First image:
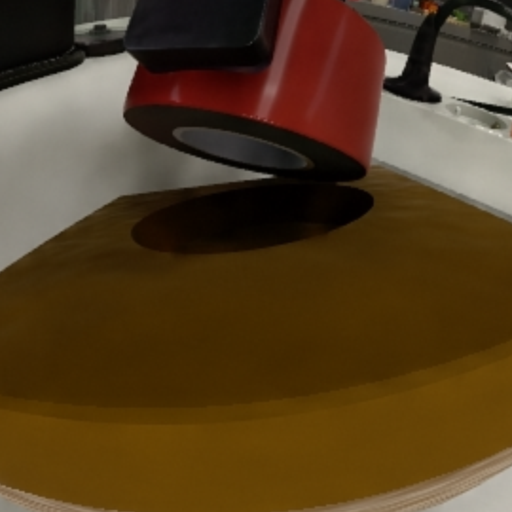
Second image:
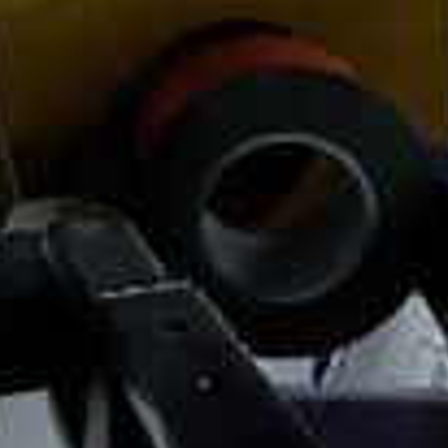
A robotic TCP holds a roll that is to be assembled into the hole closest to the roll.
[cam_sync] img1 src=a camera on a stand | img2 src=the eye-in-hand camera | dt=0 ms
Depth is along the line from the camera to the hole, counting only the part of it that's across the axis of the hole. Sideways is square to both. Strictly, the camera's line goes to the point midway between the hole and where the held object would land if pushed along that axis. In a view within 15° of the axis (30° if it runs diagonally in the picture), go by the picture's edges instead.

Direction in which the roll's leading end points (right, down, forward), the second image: [0.00, -0.20, 0.98]
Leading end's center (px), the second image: (260, 167)
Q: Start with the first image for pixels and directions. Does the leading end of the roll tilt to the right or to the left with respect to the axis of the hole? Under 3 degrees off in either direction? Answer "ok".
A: Left
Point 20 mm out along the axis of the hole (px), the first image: (239, 117)
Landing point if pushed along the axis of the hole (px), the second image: (230, 133)
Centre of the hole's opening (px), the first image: (251, 209)
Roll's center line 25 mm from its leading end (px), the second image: (284, 216)
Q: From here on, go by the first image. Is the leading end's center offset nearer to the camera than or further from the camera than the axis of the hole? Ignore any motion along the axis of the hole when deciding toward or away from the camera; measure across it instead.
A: Nearer
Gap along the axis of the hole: 12.9 mm
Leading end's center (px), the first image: (242, 151)
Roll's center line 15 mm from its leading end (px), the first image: (260, 85)
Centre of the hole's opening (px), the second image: (216, 138)
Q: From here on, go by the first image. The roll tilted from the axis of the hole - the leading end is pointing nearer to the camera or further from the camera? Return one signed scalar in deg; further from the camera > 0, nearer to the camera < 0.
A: -16
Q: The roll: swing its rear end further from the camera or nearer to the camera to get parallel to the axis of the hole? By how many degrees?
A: Nearer, 16 degrees
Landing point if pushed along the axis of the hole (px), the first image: (250, 212)
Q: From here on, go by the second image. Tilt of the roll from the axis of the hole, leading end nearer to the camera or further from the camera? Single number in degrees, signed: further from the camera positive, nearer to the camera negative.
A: 25
